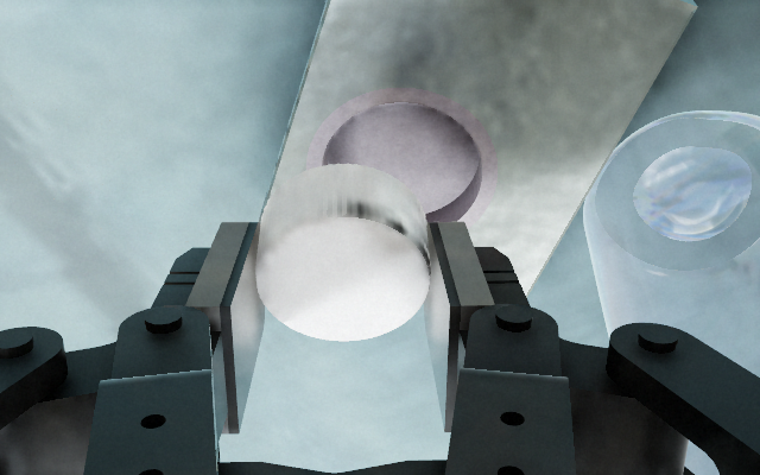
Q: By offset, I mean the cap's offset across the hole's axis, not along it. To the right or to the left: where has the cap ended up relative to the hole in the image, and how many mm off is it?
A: To the left, 11.0 mm

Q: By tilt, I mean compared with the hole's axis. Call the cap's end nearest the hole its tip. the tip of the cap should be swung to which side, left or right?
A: right

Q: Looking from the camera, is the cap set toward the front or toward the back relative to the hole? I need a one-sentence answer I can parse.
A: It is set toward the front.

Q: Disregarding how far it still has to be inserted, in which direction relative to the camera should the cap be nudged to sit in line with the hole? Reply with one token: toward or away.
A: away

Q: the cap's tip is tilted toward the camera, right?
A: yes

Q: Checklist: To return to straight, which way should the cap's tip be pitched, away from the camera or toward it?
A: The tip should be pitched 5° away from the camera.

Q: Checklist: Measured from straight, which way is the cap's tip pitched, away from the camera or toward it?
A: The tip is pitched 5° toward the camera.
